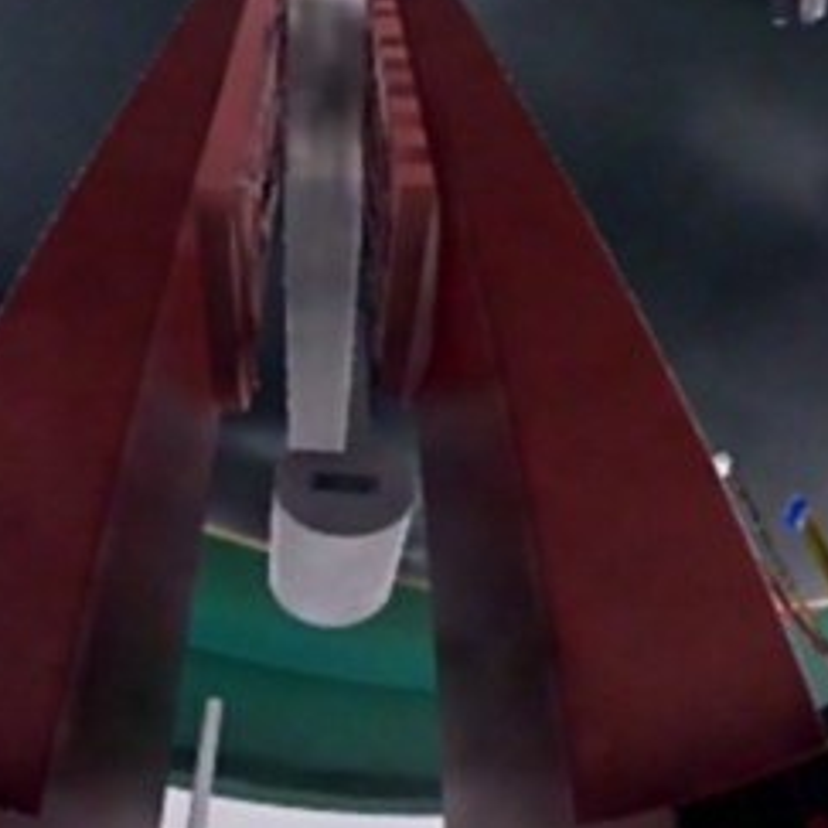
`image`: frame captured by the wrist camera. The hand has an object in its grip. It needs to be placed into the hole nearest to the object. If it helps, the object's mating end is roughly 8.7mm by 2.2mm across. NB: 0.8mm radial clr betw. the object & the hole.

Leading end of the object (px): (316, 445)
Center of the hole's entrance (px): (345, 483)
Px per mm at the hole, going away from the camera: 4.3
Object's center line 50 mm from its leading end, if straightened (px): (340, 160)
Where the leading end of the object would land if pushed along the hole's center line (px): (312, 492)
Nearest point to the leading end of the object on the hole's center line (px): (351, 435)
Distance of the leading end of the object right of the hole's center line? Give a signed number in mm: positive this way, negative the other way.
-5.2
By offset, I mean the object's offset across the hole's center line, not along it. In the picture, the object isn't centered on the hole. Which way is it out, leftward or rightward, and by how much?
Leftward, 5.2 mm
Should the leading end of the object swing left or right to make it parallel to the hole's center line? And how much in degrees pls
Left, 2 degrees
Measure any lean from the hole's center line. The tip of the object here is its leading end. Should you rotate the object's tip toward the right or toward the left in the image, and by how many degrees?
Toward the left, 2°
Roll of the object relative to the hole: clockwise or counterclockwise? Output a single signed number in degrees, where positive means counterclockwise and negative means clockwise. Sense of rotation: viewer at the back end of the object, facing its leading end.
1
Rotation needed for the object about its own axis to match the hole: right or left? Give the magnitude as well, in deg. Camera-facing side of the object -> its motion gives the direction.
Left, 1 degree
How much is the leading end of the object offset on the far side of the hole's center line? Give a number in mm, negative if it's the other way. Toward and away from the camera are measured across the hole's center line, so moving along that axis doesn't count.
-2.9
